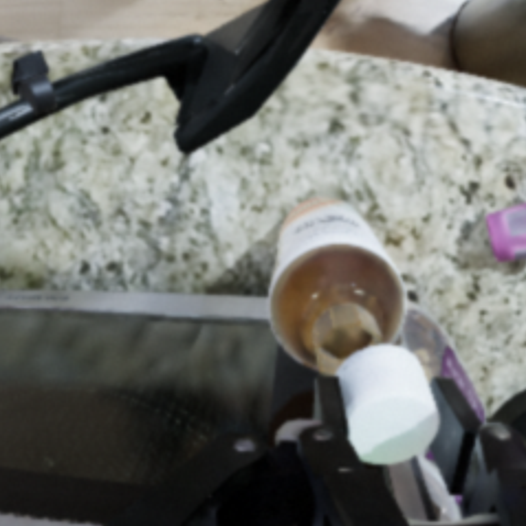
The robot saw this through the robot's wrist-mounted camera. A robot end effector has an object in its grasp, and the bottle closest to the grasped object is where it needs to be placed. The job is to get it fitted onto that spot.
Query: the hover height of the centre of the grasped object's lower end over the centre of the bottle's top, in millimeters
16.2

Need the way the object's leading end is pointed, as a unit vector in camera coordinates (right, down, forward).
[0.04, -0.56, 0.83]

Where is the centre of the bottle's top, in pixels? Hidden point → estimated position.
[350, 355]

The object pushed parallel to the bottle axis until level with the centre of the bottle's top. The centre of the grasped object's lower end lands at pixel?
[372, 362]

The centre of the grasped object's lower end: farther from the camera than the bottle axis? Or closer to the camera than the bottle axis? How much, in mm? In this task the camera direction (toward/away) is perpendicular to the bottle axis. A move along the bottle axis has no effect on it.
4.7 mm farther

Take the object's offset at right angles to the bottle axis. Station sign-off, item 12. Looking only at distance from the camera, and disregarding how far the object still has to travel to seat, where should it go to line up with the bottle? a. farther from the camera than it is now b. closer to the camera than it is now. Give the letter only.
b

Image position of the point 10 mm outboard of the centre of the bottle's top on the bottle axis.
[353, 367]

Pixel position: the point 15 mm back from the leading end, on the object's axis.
[384, 412]

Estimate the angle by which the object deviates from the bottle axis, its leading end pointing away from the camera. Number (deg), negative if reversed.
-12

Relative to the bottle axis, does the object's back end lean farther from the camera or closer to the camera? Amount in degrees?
12° farther

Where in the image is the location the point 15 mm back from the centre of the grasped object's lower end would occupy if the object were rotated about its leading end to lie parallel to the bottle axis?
[385, 403]

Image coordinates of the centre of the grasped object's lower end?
[378, 382]
